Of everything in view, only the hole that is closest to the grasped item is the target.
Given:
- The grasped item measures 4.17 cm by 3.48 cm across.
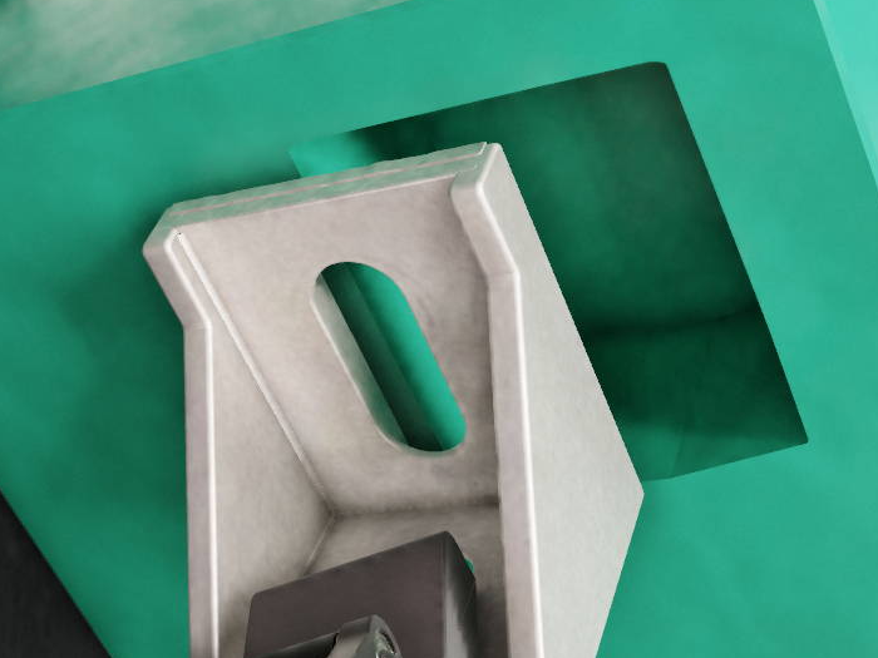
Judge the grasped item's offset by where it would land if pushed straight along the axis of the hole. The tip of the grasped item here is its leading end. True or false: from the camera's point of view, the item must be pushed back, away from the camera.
False
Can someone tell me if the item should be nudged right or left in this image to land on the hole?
It should be nudged right.
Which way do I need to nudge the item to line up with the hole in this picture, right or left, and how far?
Right, 10.0 mm
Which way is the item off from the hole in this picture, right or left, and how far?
Left, 10.0 mm
